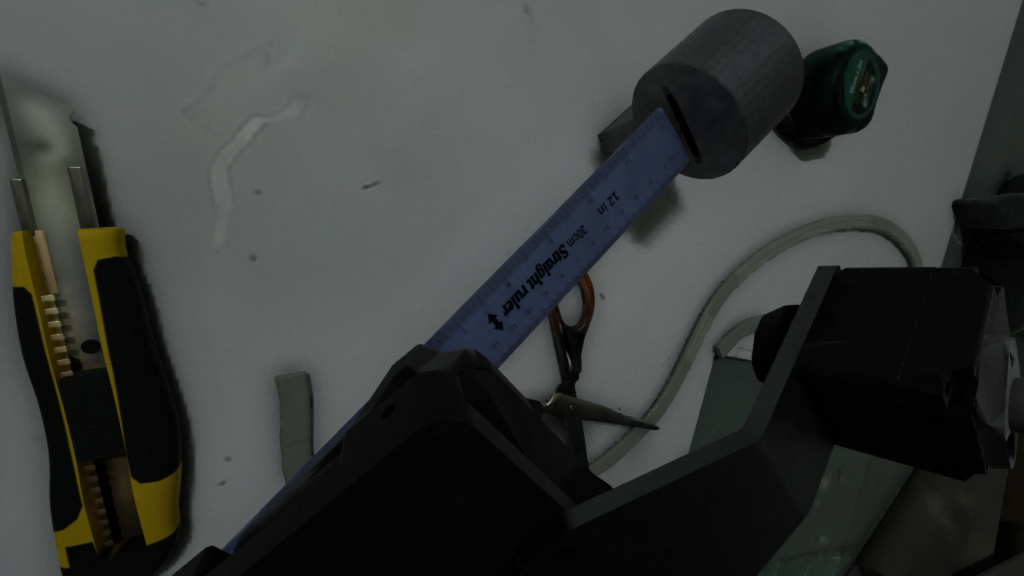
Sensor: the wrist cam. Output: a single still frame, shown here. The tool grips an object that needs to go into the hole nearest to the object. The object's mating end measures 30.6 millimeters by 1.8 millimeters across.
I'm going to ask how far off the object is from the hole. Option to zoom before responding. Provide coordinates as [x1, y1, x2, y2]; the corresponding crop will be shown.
[530, 70, 780, 320]
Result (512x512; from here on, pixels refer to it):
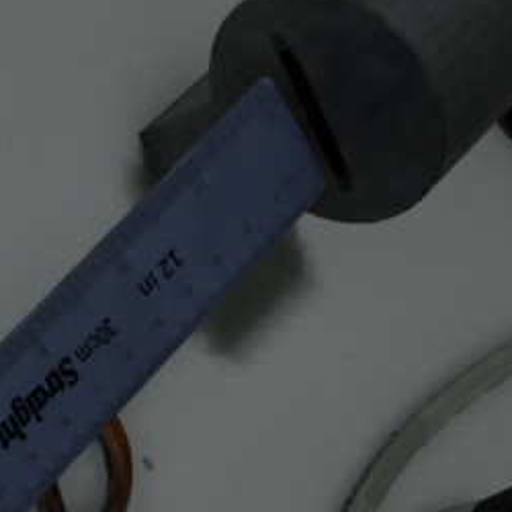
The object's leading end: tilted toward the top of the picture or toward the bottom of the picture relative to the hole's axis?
Up
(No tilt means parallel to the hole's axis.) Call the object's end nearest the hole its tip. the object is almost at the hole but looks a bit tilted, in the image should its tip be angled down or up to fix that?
its tip should be angled down.
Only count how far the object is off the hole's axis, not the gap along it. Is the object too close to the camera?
No.
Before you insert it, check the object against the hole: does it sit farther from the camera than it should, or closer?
Farther
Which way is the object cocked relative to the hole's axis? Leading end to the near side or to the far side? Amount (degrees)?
Near side, 2°
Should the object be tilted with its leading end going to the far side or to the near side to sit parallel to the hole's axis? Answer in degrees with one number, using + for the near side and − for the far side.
-2
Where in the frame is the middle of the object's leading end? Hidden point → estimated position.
(299, 130)
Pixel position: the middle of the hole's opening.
(315, 115)
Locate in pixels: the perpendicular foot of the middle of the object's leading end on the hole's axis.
(303, 127)
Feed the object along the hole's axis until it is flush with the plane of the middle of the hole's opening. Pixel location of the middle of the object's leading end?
(311, 119)
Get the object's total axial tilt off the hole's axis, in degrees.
3°
